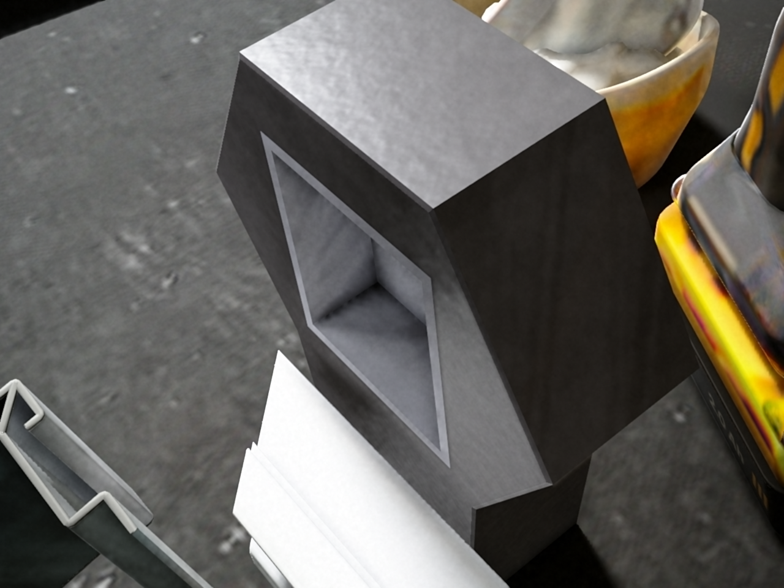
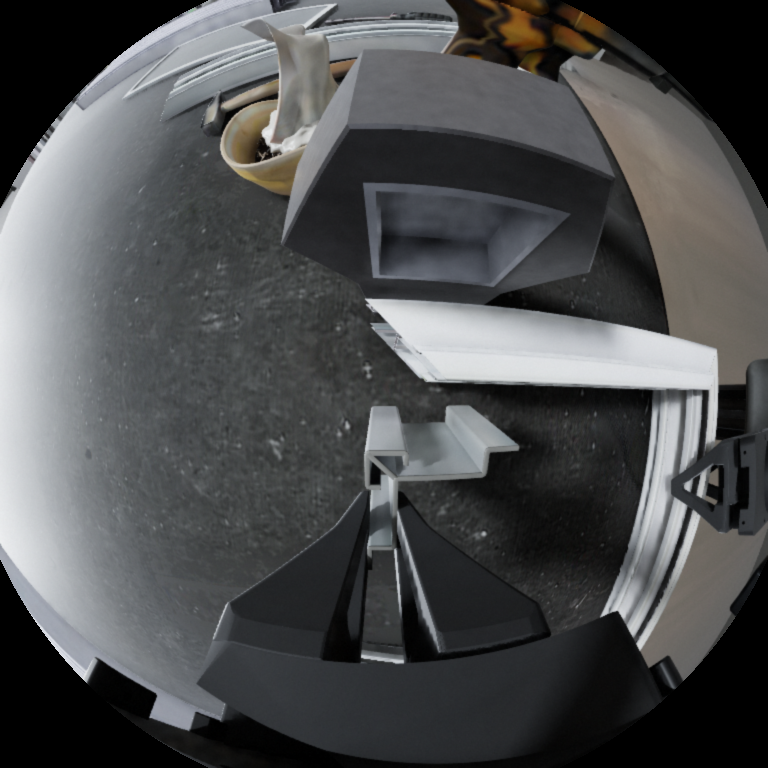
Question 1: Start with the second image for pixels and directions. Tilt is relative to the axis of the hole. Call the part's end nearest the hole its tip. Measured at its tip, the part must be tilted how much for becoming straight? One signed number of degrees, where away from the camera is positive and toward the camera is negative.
+10.1°
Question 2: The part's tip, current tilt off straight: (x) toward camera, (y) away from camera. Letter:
x
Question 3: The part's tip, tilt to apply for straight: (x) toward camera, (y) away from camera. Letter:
y
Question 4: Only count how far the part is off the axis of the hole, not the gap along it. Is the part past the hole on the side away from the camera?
Yes
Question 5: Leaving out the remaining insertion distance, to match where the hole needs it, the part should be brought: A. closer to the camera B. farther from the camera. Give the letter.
A
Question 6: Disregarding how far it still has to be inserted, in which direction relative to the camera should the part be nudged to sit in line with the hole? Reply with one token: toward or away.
toward
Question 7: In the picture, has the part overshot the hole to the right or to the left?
It has overshot to the left.
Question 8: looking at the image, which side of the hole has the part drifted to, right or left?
left
